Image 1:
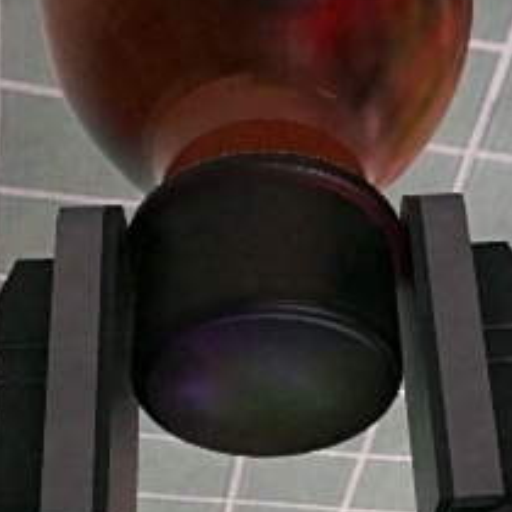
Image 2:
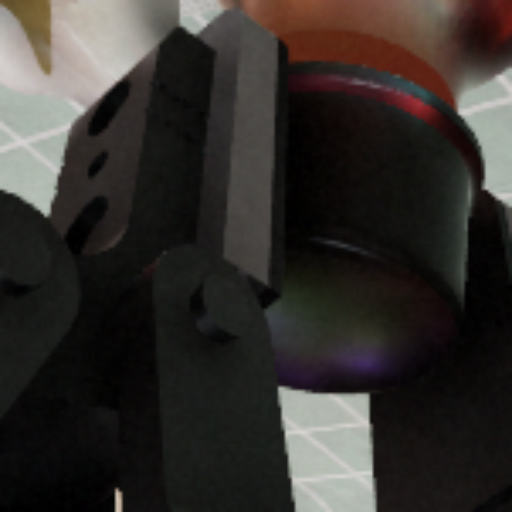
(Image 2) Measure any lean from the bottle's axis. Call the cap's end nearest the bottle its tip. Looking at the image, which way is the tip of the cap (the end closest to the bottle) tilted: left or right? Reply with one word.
left
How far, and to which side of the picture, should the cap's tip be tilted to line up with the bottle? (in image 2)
3° to the right
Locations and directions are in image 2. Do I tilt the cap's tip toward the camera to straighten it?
Yes.
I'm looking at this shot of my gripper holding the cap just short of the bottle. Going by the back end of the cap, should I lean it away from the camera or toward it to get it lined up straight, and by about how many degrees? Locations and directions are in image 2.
Away from the camera, 3°
